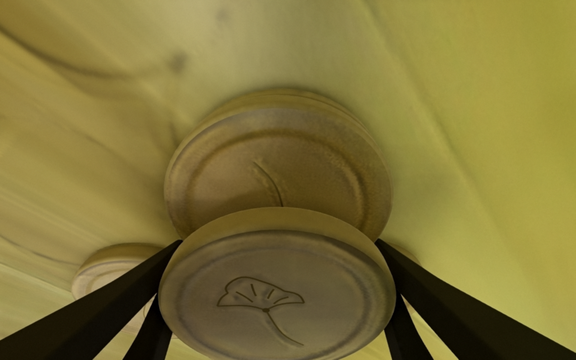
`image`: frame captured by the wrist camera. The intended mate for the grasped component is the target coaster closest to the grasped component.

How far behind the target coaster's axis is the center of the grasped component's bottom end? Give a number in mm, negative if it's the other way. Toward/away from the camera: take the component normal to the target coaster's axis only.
26.3
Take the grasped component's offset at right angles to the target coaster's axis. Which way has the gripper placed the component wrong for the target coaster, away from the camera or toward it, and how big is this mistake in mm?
Away from the camera, 26.3 mm.
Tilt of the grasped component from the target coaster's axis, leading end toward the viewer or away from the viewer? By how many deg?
away, 4 deg
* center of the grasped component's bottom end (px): [278, 291]
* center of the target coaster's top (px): [279, 216]
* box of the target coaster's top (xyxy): [164, 103, 395, 283]
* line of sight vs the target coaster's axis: 42 deg
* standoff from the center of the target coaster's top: 12.2 mm
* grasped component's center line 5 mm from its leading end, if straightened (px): [278, 305]
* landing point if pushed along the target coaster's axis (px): [279, 264]
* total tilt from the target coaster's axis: 4 deg
